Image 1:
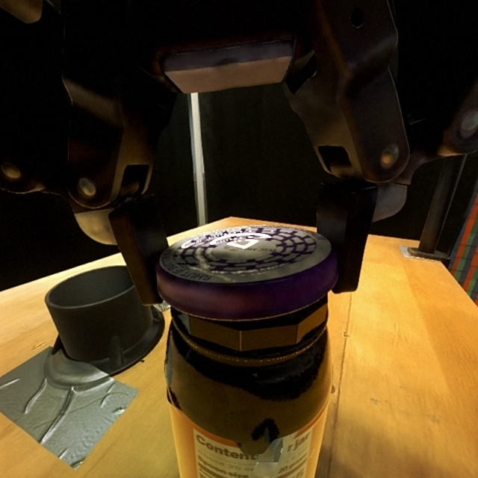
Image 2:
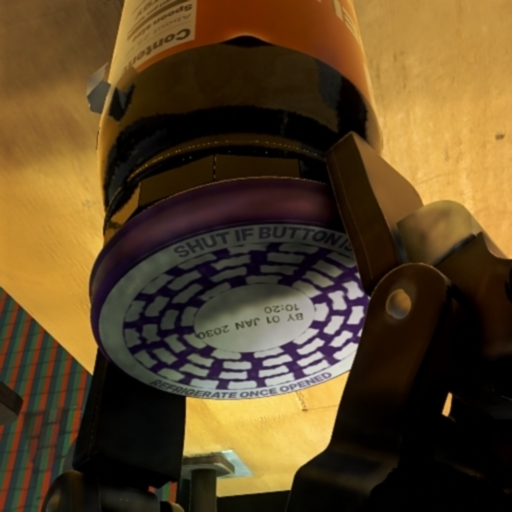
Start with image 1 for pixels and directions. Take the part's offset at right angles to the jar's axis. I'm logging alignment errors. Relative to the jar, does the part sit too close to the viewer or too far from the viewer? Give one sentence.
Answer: It sits too far from the viewer.
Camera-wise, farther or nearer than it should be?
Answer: Farther
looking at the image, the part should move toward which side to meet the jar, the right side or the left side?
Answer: the right side
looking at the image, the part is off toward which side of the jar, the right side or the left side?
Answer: the left side
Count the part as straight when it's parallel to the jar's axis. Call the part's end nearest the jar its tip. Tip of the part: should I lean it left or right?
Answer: Left.
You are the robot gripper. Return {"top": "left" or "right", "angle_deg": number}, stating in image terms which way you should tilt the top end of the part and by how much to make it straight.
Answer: {"top": "right", "angle_deg": 5}
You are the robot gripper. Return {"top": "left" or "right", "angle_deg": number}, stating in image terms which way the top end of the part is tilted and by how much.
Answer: {"top": "left", "angle_deg": 5}
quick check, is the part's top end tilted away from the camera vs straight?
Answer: yes
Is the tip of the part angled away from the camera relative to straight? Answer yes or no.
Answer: no
